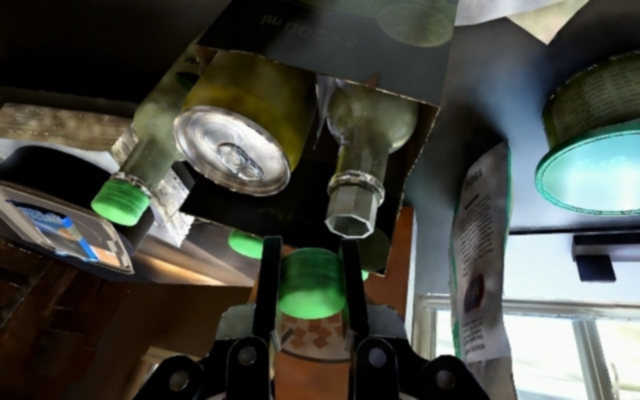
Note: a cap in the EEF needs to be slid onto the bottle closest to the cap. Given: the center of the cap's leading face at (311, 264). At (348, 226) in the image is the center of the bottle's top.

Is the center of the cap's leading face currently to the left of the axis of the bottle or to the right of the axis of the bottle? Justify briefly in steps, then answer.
Leading end at (311, 264), bottle at (348, 226)
Gap along the axis ≈ 19.0 mm
Pushed straight on, it lands at (321, 222)
Its miss has a component of 27.3 px left
Scale that way ≈ 2.37 px/mm
Offset = 27.3 / 2.37 = 11.5 mm
Final answer: Left

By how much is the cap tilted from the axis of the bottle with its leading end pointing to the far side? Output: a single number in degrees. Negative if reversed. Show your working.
If it were straight, the cap would be seen about 69° from end-on
It's seen about 58° from end-on
Its tail end leans 69 - 58 = 11° to the near side, so its leading end points to the far side
Final answer: 11

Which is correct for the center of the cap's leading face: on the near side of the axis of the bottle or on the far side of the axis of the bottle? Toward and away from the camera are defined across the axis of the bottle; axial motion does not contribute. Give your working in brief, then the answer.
Leading end at (311, 264), bottle at (348, 226)
Gap along the axis ≈ 19.0 mm
Pushed straight on, it lands at (321, 222)
Its miss has a component of 2.3 px to the far side
Scale that way ≈ 1.13 px/mm
Offset = 2.3 / 1.13 = 2.0 mm
Final answer: Far side

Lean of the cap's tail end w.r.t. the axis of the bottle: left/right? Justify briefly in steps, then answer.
Leading end at (311, 264)
10 mm back along its center line: (311, 287)
If it were straight, that would be at (304, 288)
The difference has a component of 6.1 px right
At about 2.66 px/mm, that's 6.1 / 2.66 = 2.3 mm
Its tail end leans asin(2.3 / 10) = 13° that way, so its leading end points left
Final answer: Right

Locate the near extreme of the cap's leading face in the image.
(312, 245)

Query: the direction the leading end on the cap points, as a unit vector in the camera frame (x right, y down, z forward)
[-0.02, -0.73, 0.68]

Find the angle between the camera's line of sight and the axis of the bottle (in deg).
61

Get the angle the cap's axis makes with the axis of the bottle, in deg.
17
